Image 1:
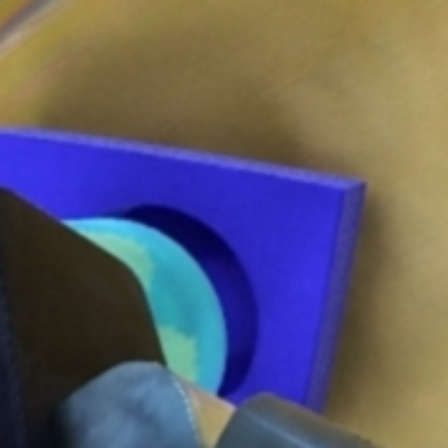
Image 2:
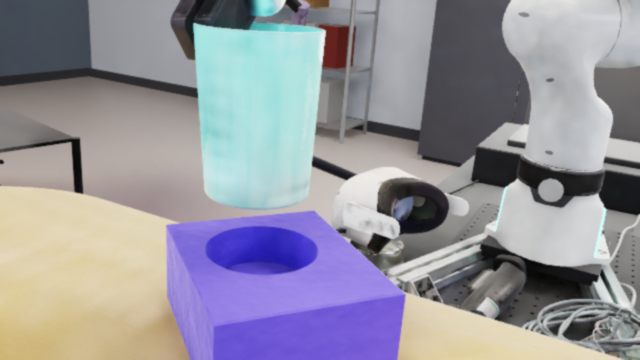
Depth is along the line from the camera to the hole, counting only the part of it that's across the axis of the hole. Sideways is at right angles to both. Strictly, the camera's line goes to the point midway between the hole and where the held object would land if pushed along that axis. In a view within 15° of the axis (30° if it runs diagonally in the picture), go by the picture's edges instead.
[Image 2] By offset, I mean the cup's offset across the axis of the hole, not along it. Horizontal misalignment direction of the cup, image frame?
left
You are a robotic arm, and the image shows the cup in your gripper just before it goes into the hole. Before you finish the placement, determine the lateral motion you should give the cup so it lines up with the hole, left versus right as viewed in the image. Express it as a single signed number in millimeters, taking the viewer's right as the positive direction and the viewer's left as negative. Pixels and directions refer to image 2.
+3 mm
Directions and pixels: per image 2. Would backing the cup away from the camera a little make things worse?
Yes
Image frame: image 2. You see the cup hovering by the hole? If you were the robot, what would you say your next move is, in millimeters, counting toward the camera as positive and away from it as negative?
+2 mm
